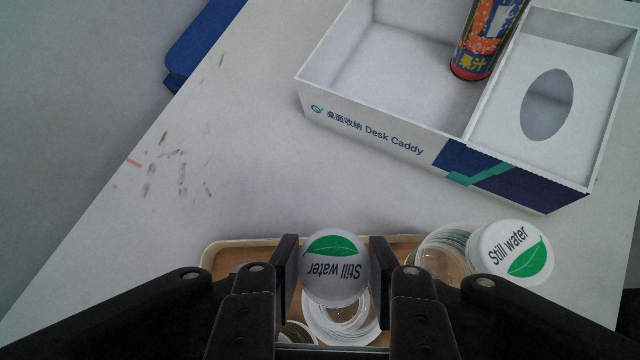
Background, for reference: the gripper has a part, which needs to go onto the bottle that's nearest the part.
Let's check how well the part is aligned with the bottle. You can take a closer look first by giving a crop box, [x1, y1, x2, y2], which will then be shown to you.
[250, 190, 420, 360]
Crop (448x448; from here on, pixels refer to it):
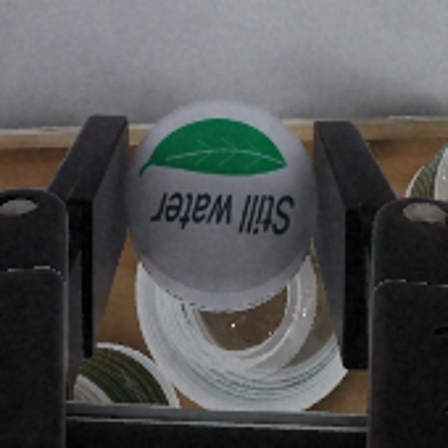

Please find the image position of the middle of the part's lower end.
[221, 213]

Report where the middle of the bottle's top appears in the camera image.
[225, 290]

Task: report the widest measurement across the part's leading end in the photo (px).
188 px

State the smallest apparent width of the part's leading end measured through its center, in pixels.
183 px

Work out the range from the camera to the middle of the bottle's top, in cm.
14.7 cm

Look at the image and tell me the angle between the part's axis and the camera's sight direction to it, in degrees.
14 deg

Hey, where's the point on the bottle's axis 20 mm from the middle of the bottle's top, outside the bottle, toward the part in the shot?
[213, 291]

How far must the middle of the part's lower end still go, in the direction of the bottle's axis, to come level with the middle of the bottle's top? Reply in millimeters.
Unclear from nearly end-on: roughly 1 to 17 mm. A side view would settle it.

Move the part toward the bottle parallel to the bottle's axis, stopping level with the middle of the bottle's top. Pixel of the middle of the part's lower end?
[223, 215]

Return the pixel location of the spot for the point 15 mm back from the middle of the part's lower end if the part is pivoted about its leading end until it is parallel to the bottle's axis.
[211, 205]

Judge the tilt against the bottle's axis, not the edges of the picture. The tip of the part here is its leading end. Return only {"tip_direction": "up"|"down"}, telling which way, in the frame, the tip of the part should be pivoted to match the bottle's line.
{"tip_direction": "up"}

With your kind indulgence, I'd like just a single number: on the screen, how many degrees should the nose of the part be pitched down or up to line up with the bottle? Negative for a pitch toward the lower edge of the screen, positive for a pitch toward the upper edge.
+9°

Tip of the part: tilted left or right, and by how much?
Left by 5°

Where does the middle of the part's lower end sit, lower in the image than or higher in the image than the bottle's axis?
Higher

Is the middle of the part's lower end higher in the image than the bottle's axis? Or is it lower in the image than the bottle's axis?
Higher
